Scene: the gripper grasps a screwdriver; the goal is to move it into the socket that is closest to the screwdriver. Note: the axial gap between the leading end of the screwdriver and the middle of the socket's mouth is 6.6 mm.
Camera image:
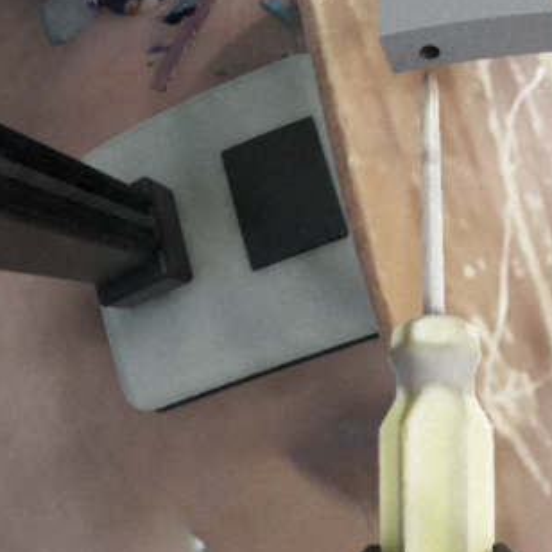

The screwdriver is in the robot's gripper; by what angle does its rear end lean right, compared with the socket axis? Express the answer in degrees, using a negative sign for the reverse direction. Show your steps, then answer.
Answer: Leading end at [428, 72]
50 mm back along its center line: [430, 238]
If it were straight, that would be at [437, 231]
The difference has a component of 6.7 px left
At about 4.49 px/mm, that's 6.7 / 4.49 = 1.5 mm
Its rear end leans asin(1.5 / 50) = 2° that way, so its leading end points right
Final answer: -2

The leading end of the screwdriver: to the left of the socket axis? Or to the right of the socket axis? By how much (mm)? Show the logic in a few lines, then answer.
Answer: Leading end at [428, 72], socket at [429, 52]
Gap along the axis ≈ 6.6 mm
Pushed straight in, it lands at [427, 56]
Its miss has a component of 2.5 px left
Scale that way ≈ 3.71 px/mm
Offset = 2.5 / 3.71 = 0.7 mm
Final answer: 0.7 mm left

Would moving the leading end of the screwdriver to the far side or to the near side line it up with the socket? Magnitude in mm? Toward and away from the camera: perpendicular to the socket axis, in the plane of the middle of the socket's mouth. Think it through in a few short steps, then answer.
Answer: Leading end at [428, 72], socket at [429, 52]
Gap along the axis ≈ 6.6 mm
Pushed straight in, it lands at [427, 56]
Its miss has a component of 4.2 px to the far side
Scale that way ≈ 2.56 px/mm
Offset = 4.2 / 2.56 = 1.6 mm
Final answer: 1.6 mm to the near side

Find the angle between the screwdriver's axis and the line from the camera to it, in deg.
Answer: 48

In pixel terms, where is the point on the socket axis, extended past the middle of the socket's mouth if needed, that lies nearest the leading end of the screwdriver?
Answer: [430, 68]
